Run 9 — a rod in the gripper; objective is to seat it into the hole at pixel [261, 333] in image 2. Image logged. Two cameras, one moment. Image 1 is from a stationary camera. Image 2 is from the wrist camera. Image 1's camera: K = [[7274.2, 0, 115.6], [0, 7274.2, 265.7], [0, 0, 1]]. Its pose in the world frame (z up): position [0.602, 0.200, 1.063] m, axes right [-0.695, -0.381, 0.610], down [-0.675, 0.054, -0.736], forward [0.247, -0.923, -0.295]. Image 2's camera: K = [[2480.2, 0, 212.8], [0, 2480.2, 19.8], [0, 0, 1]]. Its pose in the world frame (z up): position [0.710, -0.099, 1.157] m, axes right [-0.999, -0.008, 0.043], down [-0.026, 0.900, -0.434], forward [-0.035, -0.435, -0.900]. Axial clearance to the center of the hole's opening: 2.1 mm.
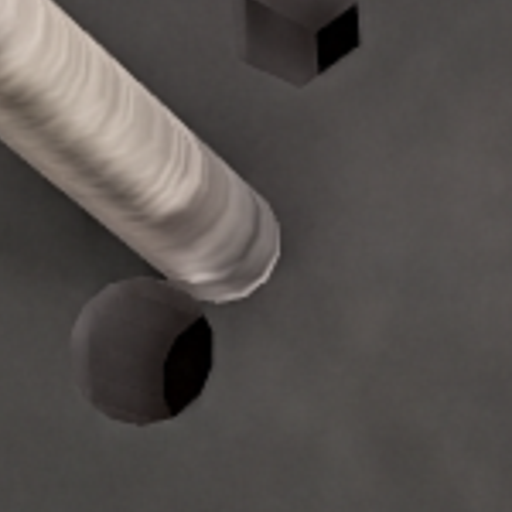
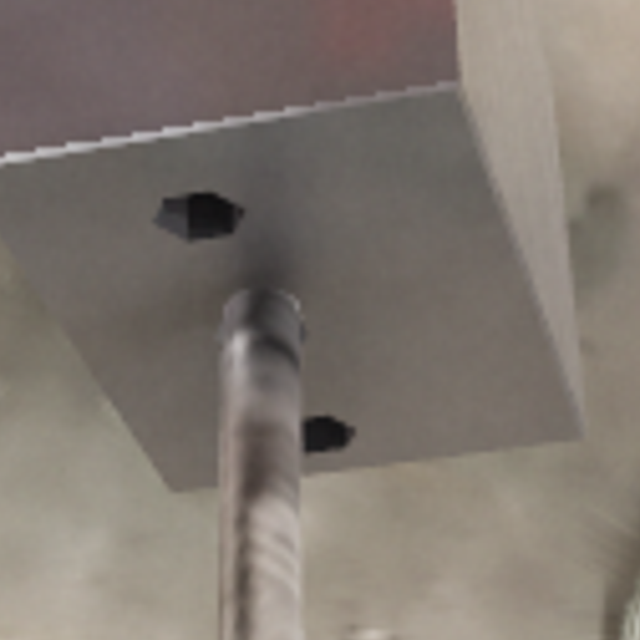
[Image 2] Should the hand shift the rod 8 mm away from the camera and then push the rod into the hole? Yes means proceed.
No. Swing the rod's back end 5° away from the camera, pivoting on its leading end. Then make that move, and push it straight in.
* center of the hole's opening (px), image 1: (141, 350)
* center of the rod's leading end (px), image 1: (219, 242)
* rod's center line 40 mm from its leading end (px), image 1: (59, 101)
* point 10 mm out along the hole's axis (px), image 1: (95, 335)
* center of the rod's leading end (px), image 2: (262, 310)
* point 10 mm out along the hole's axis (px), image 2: (263, 431)
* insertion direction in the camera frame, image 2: [0.00, -0.80, 0.61]
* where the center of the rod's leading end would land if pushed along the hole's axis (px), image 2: (261, 290)
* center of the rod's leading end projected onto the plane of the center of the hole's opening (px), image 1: (228, 245)

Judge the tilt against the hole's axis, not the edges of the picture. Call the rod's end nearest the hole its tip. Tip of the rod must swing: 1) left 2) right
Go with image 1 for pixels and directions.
2

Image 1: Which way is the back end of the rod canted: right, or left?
It's canted right.
